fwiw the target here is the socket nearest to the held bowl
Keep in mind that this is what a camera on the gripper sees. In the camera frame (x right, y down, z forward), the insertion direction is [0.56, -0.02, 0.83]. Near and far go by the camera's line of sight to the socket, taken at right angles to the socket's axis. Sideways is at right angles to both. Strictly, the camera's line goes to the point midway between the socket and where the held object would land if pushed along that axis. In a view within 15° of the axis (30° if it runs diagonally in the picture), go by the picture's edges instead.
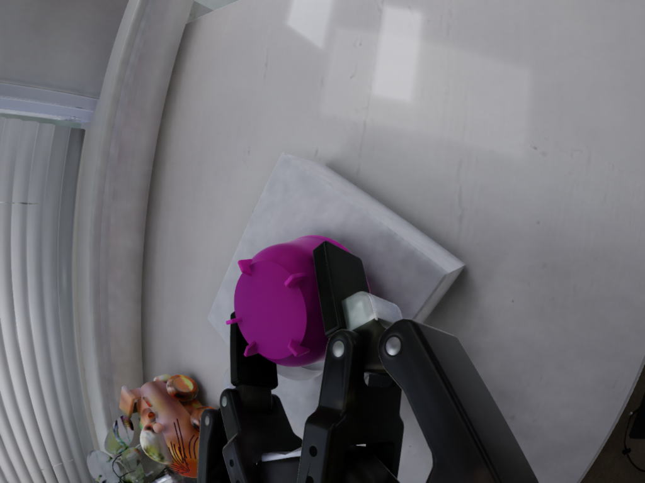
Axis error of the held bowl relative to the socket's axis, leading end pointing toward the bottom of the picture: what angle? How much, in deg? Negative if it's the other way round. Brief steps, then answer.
Leading end at (314, 299)
30 mm back along its center line: (269, 310)
If it were straight, that would be at (269, 311)
The difference has a component of 0.9 px toward the top of the picture
At about 2.52 px/mm, that's 0.9 / 2.52 = 0.4 mm
Its tail end leans asin(0.4 / 30) = 1° that way, so its leading end points toward the bottom of the picture
=> +1

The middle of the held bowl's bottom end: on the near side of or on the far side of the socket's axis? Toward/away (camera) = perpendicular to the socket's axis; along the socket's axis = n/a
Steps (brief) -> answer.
Leading end at (314, 299), socket at (286, 324)
Gap along the axis ≈ 7.3 mm
Pushed straight in, it lands at (323, 297)
Its miss has a component of 42.5 px to the near side
Scale that way ≈ 1.53 px/mm
Offset = 42.5 / 1.53 = 27.8 mm
=> Near side
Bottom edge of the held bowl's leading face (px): (332, 360)
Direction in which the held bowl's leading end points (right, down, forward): [0.57, -0.01, 0.82]
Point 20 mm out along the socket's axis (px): (260, 332)
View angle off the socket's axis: 43 deg
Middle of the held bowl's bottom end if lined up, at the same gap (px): (277, 327)
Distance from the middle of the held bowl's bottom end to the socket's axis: 29.0 mm
